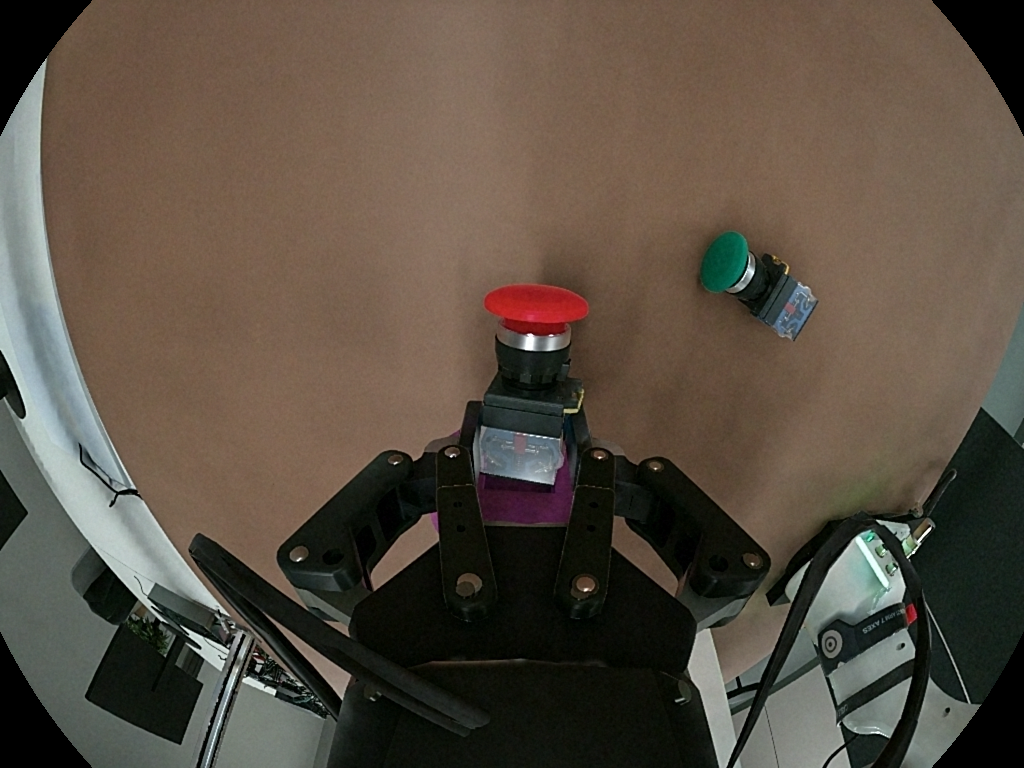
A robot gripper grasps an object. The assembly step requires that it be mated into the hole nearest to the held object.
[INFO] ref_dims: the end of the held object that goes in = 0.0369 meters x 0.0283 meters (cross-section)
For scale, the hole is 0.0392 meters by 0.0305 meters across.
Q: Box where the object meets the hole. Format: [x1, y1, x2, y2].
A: [320, 250, 730, 660]
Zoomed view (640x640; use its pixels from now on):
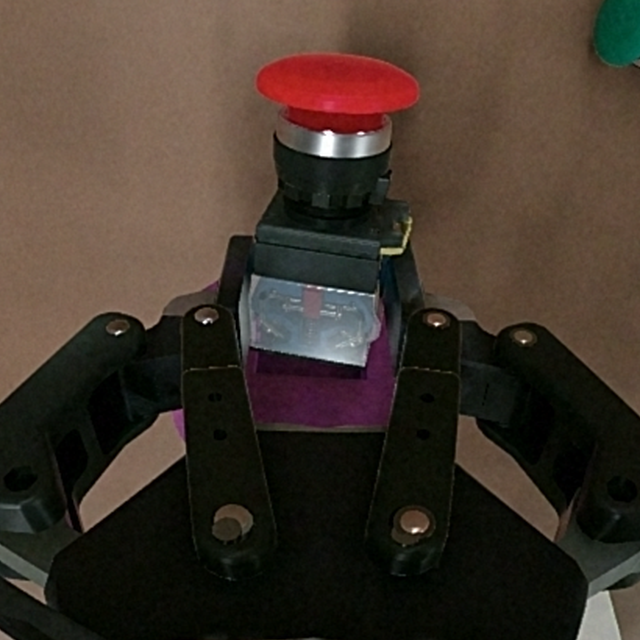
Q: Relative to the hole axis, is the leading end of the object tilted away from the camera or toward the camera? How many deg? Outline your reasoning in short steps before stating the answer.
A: Leading end at (315, 334)
50 mm back along its center line: (329, 177)
If it were straight, that would be at (330, 184)
The difference has a component of 6.9 px away from the camera
At about 1.85 px/mm, that's 6.9 / 1.85 = 3.7 mm
Its tail end leans asin(3.7 / 50) = 4° that way, so its leading end points toward the camera
Answer: toward, 4 deg
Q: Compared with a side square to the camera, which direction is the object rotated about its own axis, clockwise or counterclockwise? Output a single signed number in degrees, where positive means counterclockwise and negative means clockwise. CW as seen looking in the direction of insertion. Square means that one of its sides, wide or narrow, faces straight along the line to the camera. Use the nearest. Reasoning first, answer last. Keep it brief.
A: Across its leading end, its midline runs from (262, 324) to (369, 343)
Square to the camera, that would run from (261, 328) to (369, 338)
So it's rolled about 7° clockwise
Answer: -7
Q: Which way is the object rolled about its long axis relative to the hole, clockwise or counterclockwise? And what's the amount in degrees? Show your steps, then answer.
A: Across its leading end, its midline runs from (262, 324) to (369, 343)
Matched to the hole, that would run from (261, 330) to (369, 337)
So it's rolled about 10° clockwise
Answer: clockwise, 10 deg
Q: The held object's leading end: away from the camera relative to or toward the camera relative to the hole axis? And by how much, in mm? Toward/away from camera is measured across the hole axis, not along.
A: toward, 26.5 mm
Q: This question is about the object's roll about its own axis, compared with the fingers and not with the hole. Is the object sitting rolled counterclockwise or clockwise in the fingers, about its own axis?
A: clockwise
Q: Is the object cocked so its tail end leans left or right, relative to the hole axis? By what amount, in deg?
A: left, 1 deg
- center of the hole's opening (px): (311, 346)
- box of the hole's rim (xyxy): [252, 314, 367, 380]
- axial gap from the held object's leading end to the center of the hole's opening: 30.0 mm
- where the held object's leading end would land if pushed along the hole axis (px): (308, 401)
